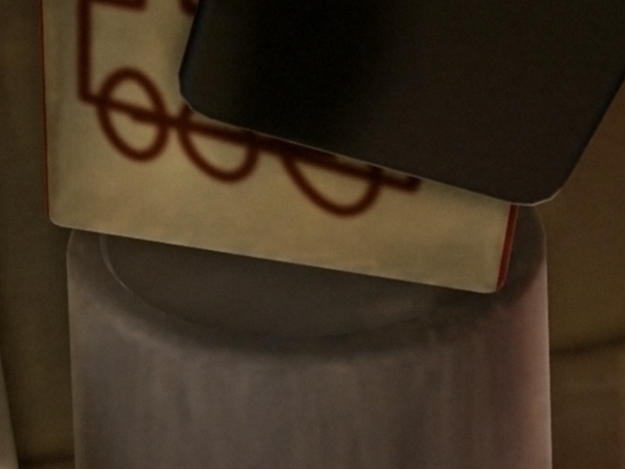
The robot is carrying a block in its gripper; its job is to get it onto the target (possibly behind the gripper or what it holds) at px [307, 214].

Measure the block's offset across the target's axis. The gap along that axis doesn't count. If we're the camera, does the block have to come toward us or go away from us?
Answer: away from us

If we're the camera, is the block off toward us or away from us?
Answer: toward us

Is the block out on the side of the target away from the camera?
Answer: No

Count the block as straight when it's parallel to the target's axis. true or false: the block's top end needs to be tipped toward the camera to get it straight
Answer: false

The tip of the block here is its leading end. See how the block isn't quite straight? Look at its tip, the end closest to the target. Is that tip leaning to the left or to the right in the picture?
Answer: Left

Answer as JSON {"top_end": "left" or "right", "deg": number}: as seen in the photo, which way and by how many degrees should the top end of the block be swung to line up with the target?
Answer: {"top_end": "left", "deg": 6}

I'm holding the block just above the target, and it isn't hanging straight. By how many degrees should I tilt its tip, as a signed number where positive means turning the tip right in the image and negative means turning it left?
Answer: 6°
